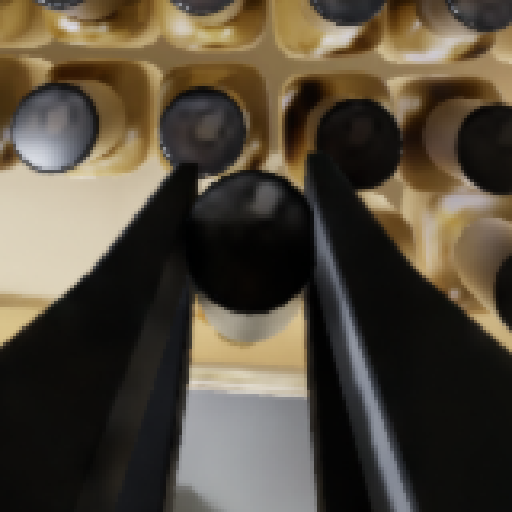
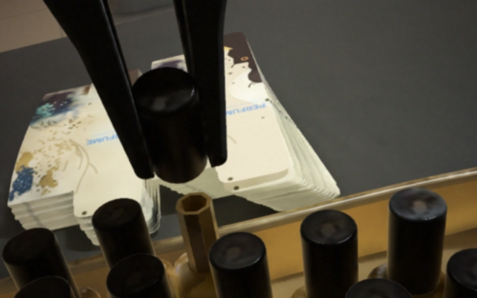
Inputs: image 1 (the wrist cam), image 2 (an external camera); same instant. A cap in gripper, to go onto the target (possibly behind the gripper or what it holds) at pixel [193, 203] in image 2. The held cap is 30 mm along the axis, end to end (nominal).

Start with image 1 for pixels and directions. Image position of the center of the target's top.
(242, 310)
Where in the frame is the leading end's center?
(250, 281)
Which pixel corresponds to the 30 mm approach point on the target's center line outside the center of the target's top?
(238, 376)
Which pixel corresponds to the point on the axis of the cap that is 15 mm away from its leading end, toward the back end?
(250, 261)
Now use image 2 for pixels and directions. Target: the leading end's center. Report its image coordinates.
(179, 161)
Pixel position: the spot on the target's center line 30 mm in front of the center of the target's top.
(174, 121)
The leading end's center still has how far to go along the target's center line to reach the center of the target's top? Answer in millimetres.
23 mm
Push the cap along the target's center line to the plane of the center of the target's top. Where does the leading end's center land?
(194, 223)
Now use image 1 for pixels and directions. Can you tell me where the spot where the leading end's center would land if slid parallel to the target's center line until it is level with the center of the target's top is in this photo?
(251, 247)
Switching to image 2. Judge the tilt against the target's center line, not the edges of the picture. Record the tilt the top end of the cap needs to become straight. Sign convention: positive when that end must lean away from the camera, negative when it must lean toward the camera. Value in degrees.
22.3°
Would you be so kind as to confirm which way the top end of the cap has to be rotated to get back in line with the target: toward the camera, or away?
Away
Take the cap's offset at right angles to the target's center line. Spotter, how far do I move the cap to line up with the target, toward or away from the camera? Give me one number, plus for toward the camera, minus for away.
-10 mm
